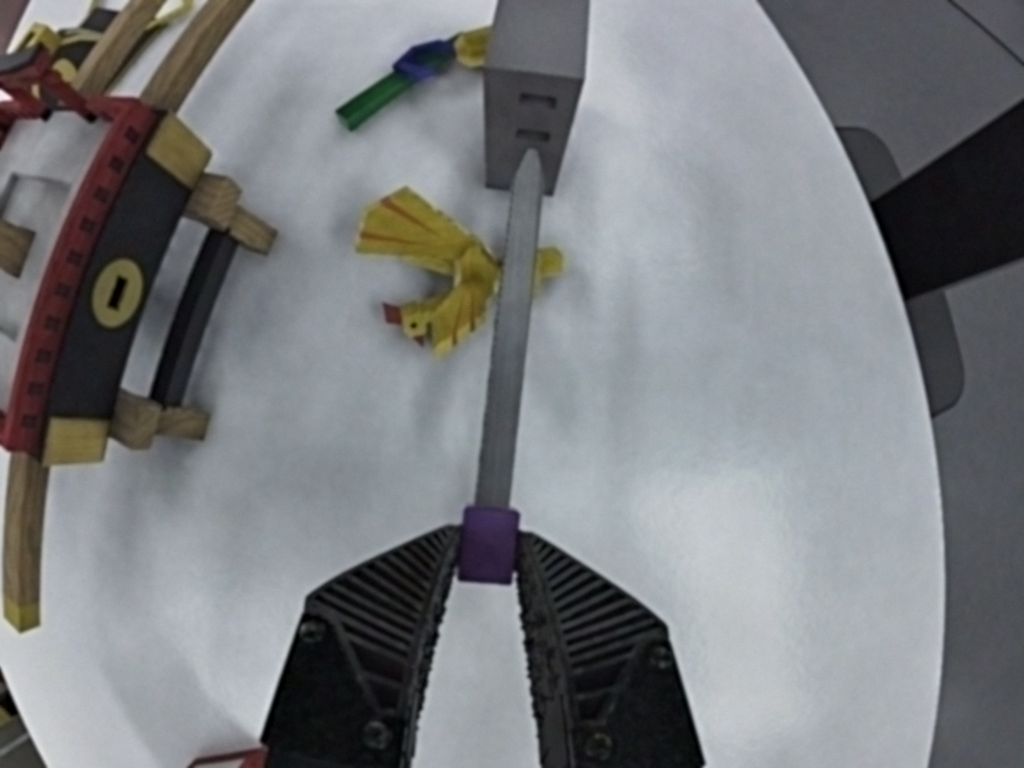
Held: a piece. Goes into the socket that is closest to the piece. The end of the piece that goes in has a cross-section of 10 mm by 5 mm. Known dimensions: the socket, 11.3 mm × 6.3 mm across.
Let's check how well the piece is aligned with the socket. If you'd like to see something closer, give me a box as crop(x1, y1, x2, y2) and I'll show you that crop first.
crop(440, 90, 600, 250)
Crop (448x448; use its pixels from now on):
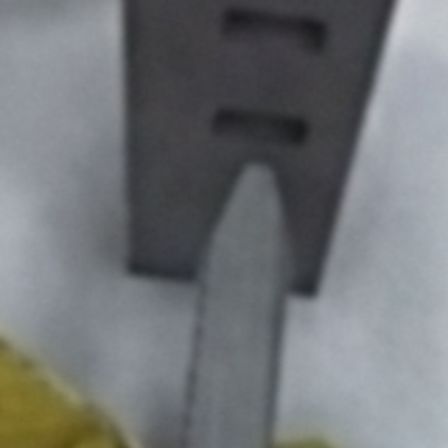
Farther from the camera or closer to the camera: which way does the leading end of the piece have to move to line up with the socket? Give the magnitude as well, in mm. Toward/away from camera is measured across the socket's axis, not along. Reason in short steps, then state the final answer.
Leading end at (256, 172), socket at (259, 127)
Gap along the axis ≈ 4.1 mm
Pushed straight in, it lands at (260, 145)
Its miss has a component of 17.7 px farther from the camera
Scale that way ≈ 4.49 px/mm
Offset = 17.7 / 4.49 = 3.9 mm
Answer: 3.9 mm closer
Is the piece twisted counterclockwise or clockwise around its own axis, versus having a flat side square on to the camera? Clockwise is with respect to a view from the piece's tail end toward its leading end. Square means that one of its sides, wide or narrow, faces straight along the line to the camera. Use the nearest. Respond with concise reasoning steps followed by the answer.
Across its leading end, its midline runs from (237, 169) to (276, 176)
Square to the camera, that would run from (236, 170) to (276, 174)
So it's rolled about 6° clockwise
Answer: Clockwise
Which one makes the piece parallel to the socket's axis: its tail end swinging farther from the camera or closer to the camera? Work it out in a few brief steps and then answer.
If it were straight, the piece would be seen about 58° from end-on
It's seen about 55° from end-on
Its tail end leans 58 - 55 = 3° closer to the camera, so its leading end points farther from the camera
Answer: Farther
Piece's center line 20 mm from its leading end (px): (240, 312)
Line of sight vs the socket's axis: 56°
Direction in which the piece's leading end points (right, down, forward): [0.11, -0.98, 0.13]
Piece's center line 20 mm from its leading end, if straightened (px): (238, 316)
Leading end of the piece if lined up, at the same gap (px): (256, 155)
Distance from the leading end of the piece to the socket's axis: 4.0 mm
